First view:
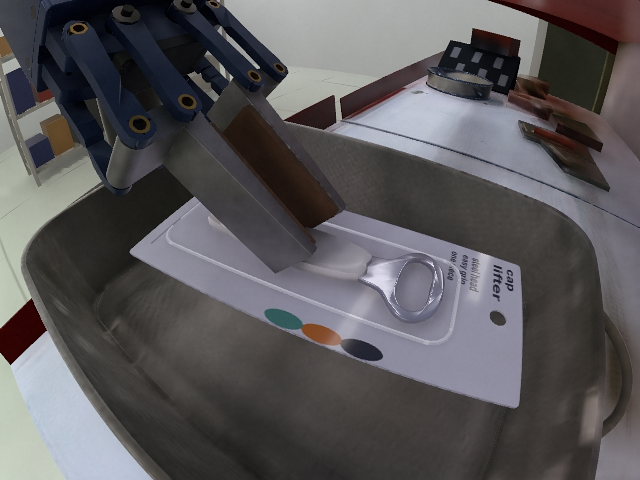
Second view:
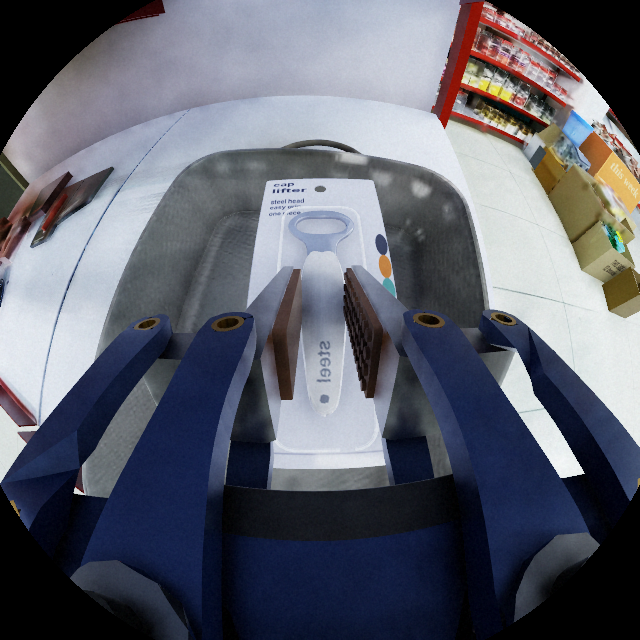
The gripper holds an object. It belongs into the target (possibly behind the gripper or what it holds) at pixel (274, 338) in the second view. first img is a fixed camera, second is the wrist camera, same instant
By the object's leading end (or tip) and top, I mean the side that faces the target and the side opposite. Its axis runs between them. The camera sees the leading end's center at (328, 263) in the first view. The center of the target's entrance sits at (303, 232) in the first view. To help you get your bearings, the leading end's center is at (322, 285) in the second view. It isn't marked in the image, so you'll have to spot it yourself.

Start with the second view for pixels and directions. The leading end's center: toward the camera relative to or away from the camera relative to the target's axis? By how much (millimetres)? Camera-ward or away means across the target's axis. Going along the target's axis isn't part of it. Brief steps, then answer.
The second view: leading end at (322, 285), target at (274, 338)
The first view: leading end at (328, 263), target at (303, 232)
Let g be the gap along the axis, d the offset away from the second view's camera, and s the offset to the right in the second view
s ≈ 27.5 mm
In the second view it looks 7.8 mm out along the axis: 0.31 g + 0.88 d - 0.36 s = 7.8
In the first view it looks -12.4 mm out along the axis: 0.77 g - 0.16 d - 0.61 s = -12.4
Solving: g = 9.2 mm, d = 16.9 mm
Answer: Away, 16.9 mm
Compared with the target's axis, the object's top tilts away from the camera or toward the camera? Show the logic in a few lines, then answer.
If it were straight, the object would be seen about 27° from end-on
It's seen about 28° from end-on
Its top leans 28 - 27 = 1° away from the camera, so its leading end points toward the camera
Answer: Away
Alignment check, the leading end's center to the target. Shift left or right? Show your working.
Leading end at (322, 285), target at (274, 338)
Gap along the axis ≈ 9.3 mm
Pushed straight in, it lands at (322, 294)
Its miss has a component of 56.5 px right
Scale that way ≈ 2.05 px/mm
Offset = 56.5 / 2.05 = 27.6 mm
Answer: Left
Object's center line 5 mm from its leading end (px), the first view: (329, 254)
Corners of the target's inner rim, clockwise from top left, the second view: (194, 155), (456, 178), (438, 601), (88, 519)
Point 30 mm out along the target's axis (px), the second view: (260, 316)
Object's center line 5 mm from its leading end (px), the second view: (322, 280)
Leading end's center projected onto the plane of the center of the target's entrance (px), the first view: (327, 279)
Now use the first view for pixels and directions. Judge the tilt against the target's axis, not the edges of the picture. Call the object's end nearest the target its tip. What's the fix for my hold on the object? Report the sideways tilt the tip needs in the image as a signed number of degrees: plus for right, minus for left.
2°
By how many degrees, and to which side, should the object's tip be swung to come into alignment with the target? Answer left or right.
2 degrees, right
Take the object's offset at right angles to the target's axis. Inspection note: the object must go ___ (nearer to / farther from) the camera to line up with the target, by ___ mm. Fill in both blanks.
Farther from, 30.4 mm
